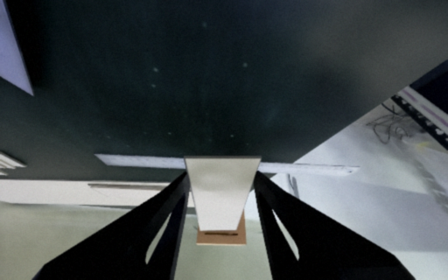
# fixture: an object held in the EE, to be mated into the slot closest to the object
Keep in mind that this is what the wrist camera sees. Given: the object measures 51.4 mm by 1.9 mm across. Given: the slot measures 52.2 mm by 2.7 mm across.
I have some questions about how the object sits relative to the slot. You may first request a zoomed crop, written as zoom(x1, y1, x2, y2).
zoom(160, 150, 280, 270)
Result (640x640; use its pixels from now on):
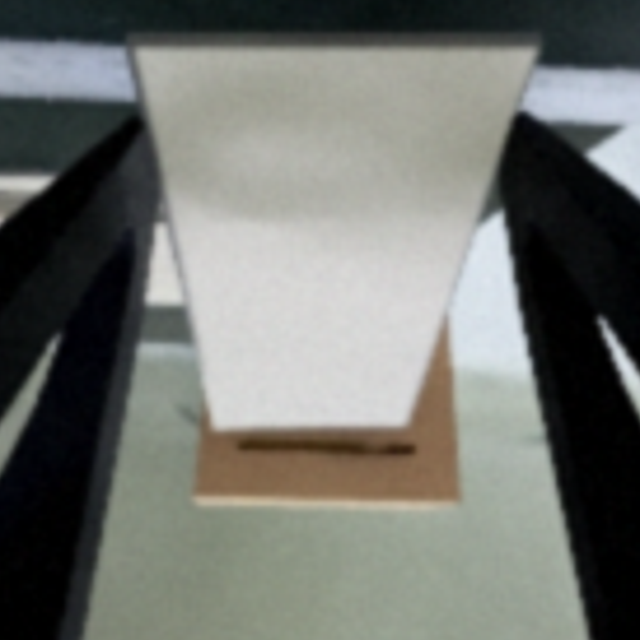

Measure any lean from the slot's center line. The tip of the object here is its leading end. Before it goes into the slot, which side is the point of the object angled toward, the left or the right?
It's angled toward the right.

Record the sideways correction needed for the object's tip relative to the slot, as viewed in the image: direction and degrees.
Left, 4°

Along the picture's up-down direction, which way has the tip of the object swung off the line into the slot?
Downward

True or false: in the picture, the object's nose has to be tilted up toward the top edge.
True

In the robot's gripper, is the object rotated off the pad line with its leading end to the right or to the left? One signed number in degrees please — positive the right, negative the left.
-2

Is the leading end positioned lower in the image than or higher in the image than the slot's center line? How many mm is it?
2.5 mm higher

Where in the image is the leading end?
[310, 424]

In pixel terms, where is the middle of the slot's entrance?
[327, 446]

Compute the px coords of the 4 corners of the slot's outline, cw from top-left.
[240, 438], [414, 443], [414, 454], [239, 449]

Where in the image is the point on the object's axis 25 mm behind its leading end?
[312, 394]

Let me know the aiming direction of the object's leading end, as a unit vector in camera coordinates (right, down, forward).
[-0.05, 0.72, 0.69]

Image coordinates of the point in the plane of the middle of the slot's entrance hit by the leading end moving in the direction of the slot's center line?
[302, 436]

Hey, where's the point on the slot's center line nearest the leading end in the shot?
[339, 435]
